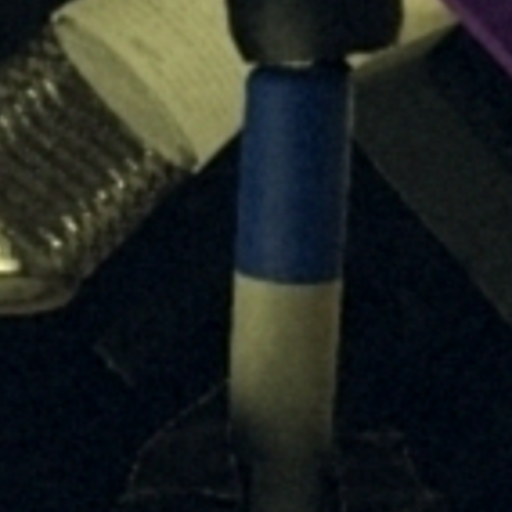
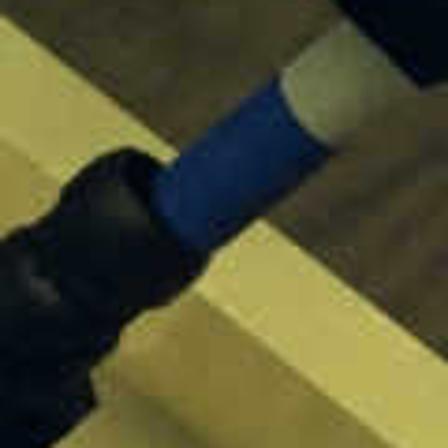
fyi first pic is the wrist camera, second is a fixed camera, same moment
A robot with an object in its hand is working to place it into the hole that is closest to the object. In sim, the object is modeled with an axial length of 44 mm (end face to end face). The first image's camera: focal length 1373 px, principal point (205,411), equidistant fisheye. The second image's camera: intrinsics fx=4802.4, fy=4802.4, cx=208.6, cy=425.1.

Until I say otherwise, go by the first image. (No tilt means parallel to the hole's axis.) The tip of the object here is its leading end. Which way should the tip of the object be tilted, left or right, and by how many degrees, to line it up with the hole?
Left, 10 degrees

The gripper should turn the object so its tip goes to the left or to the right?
So the tip goes to the left.

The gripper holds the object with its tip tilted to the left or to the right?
The tip is tilted to the right.

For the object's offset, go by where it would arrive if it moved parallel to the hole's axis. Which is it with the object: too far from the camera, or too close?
Too far from the camera, 2 mm.

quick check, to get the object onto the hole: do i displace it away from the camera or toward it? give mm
toward the camera, 2 mm

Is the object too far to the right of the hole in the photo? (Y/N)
N

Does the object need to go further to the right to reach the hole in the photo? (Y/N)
Y

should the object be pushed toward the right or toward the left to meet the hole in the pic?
toward the right
